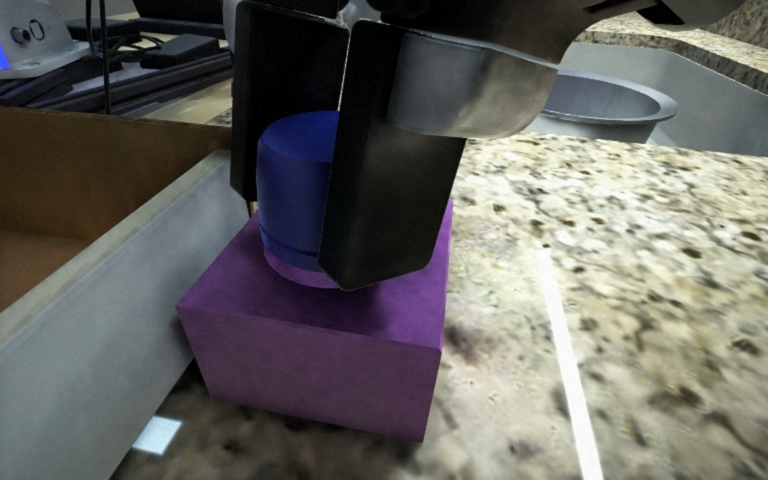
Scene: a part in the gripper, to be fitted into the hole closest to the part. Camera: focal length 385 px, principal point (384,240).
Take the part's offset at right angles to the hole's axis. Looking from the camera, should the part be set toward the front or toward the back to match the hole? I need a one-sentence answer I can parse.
It should be set toward the back.
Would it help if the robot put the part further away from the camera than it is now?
Yes
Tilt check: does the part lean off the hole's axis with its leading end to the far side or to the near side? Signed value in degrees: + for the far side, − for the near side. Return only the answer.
0
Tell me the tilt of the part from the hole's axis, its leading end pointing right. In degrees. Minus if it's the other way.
0
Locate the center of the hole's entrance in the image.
(335,240)
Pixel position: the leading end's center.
(337,228)
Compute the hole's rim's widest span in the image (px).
141
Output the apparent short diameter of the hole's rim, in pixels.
83
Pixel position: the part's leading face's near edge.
(339,278)
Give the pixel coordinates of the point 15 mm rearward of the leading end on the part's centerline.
(335,165)
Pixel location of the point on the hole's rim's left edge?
(263,243)
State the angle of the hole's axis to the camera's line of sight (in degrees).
54
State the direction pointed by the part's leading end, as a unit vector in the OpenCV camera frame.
[-0.04, 0.80, 0.60]
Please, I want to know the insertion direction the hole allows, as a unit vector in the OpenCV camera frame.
[-0.04, 0.80, 0.59]
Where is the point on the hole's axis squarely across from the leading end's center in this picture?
(334,217)
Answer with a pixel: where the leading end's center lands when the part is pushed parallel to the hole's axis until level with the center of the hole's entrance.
(338,252)
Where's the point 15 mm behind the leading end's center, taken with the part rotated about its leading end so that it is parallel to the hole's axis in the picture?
(335,165)
